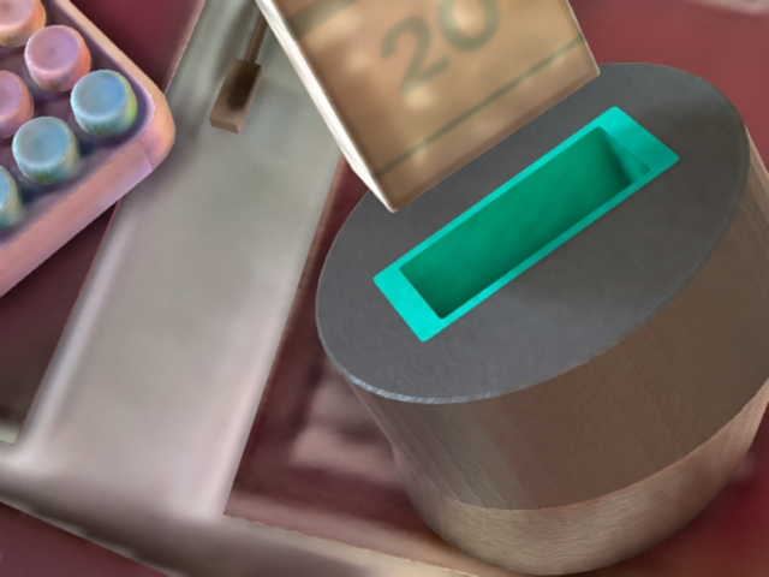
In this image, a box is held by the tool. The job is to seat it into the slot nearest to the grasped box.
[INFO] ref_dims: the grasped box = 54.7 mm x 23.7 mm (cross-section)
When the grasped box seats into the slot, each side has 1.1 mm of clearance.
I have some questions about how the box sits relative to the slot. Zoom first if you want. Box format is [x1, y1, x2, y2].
[250, 0, 730, 480]
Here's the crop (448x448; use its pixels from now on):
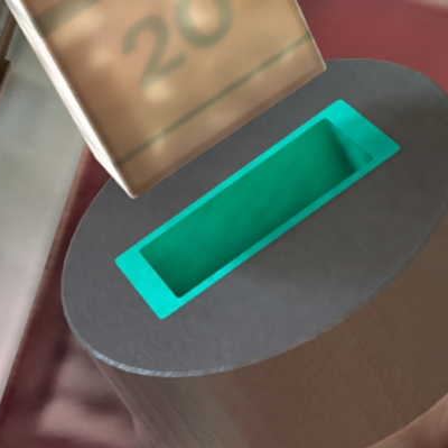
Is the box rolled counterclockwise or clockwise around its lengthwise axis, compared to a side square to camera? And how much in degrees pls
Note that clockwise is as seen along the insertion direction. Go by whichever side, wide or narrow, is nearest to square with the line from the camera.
counterclockwise, 11°
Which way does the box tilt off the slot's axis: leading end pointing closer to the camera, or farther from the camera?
farther
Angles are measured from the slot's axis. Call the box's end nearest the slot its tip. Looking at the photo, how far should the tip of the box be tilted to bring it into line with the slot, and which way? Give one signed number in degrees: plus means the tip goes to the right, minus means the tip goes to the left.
3°
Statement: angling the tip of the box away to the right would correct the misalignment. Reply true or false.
true
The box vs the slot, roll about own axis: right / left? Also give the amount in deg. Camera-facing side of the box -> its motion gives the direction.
right, 1°
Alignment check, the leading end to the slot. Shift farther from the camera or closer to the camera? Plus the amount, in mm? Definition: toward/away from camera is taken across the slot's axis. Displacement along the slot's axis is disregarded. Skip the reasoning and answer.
closer, 7 mm
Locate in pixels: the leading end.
(209, 113)
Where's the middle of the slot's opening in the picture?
(253, 205)
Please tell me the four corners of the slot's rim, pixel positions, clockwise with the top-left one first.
(138, 250), (325, 116), (374, 158), (178, 299)
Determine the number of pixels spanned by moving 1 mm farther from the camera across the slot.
2.4
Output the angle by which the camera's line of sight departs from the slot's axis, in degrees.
55°
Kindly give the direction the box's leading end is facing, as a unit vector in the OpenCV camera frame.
[0.41, 0.68, 0.60]
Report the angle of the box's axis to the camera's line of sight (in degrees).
56°
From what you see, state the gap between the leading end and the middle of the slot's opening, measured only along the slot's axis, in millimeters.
24 mm
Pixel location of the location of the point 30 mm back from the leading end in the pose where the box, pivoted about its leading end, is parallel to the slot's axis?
(152, 16)
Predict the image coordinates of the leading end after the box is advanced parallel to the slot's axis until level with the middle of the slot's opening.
(252, 187)
